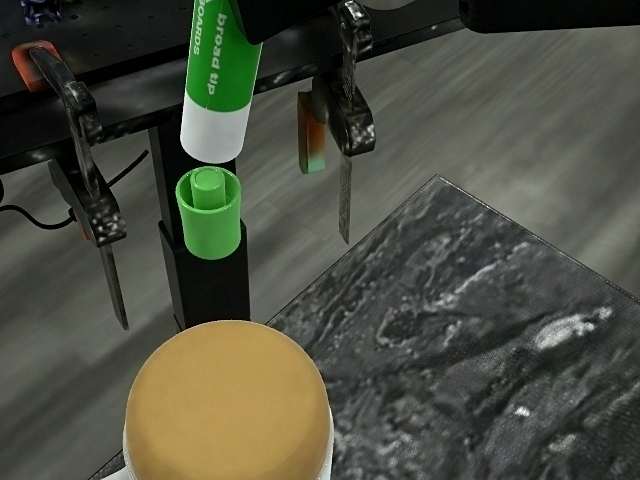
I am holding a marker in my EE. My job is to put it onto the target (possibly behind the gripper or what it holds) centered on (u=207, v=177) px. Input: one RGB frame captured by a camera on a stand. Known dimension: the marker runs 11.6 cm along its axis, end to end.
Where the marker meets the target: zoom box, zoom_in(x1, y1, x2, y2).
zoom_in(90, 10, 290, 210)
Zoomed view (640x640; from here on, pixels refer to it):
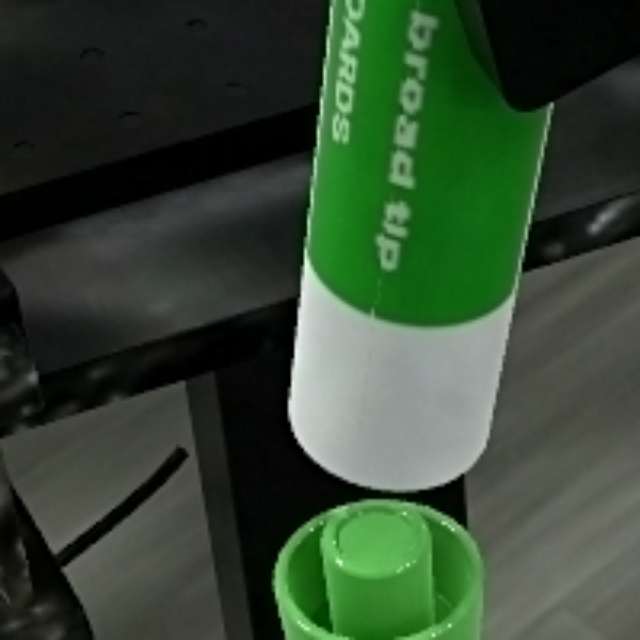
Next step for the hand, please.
Swing the marker's top 9 deg left, pivoting on its bottom. Move the marker 1.8 mm left. Then push it straight on.
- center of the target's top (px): [375, 535]
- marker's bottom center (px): [388, 423]
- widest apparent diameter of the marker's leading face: 201 px
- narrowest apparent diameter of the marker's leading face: 139 px
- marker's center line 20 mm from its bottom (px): [415, 244]
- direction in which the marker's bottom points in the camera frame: [-0.20, 0.63, 0.75]
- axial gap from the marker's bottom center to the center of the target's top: 12.5 mm
